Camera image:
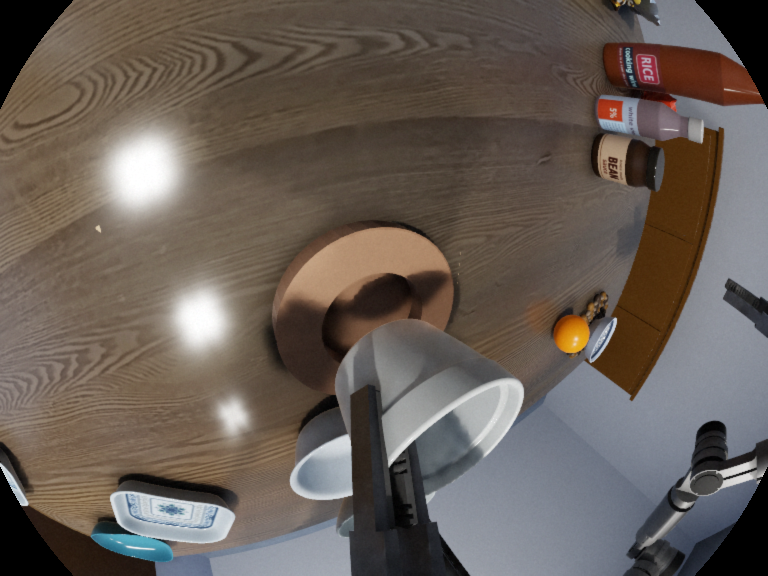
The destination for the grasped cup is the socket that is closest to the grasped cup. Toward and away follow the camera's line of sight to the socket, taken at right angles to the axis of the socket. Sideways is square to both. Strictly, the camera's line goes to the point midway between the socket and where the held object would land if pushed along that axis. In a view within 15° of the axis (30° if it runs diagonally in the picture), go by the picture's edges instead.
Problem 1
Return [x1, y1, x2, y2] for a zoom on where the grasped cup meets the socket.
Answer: [230, 236, 570, 576]
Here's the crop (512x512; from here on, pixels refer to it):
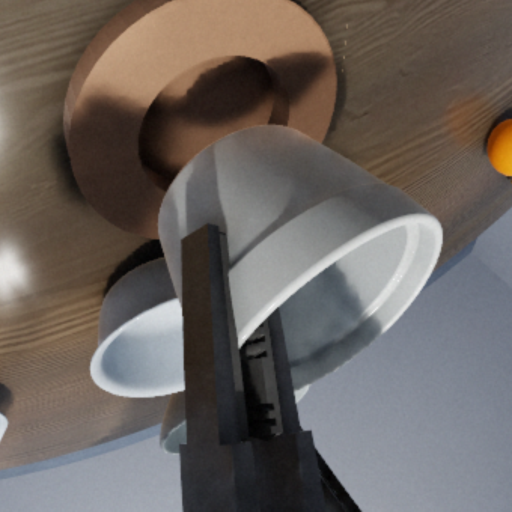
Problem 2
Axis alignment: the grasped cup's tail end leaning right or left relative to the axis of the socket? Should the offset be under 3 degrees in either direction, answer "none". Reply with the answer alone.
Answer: none
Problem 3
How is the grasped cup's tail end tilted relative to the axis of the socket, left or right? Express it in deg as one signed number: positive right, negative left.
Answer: 1.3
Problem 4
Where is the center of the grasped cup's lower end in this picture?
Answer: [241, 200]
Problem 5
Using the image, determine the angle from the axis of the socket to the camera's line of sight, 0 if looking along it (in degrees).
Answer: 41.6 degrees
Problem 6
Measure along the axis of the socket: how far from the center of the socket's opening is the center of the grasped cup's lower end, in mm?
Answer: 41.3 mm
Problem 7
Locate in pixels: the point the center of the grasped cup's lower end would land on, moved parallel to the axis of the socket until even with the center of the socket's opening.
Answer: [200, 144]
